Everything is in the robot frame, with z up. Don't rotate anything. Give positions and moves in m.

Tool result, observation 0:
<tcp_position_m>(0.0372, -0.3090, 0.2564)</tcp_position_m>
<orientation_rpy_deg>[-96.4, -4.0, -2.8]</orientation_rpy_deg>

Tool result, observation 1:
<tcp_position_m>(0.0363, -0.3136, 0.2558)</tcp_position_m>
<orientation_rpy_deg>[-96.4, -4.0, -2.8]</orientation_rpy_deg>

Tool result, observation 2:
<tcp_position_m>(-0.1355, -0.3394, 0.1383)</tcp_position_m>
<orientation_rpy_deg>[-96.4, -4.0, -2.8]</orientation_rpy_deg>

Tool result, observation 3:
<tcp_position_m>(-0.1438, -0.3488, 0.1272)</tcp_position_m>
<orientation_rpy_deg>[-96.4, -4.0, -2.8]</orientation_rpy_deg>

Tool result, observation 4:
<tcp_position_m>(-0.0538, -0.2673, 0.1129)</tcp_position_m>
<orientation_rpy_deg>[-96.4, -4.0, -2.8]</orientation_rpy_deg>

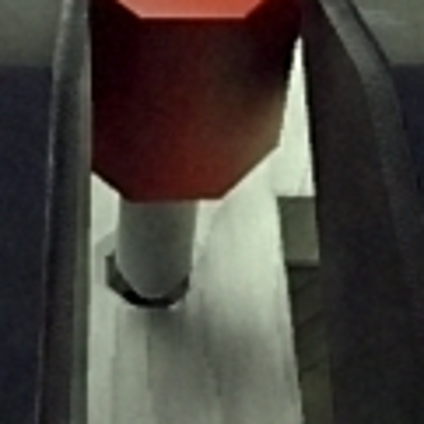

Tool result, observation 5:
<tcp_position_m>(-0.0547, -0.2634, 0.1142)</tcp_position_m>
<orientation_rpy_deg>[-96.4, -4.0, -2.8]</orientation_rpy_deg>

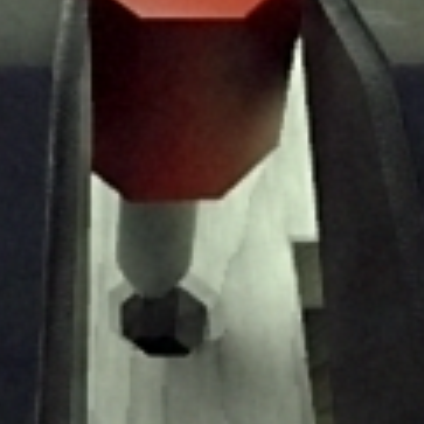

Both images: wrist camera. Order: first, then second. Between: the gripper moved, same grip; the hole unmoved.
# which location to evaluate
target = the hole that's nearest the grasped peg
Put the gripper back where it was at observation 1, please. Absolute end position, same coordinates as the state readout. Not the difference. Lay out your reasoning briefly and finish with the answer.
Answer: Now at (-0.0547, -0.2634, 0.1142)
Move by (0.0910, -0.0502, 0.1416)
x: -0.0547 + 0.0910 = 0.0363
y: -0.2634 - 0.0502 = -0.3136
z: 0.1142 + 0.1416 = 0.2558
So: (0.0363, -0.3136, 0.2558)
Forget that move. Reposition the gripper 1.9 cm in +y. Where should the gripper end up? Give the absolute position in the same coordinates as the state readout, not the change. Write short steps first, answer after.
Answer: Now at (-0.0547, -0.2634, 0.1142)
Move by (0.0000, 0.0190, 0.0000)
x: -0.0547 + 0.0000 = -0.0547
y: -0.2634 + 0.0190 = -0.2444
z: 0.1142 + 0.0000 = 0.1142
So: (-0.0547, -0.2444, 0.1142)
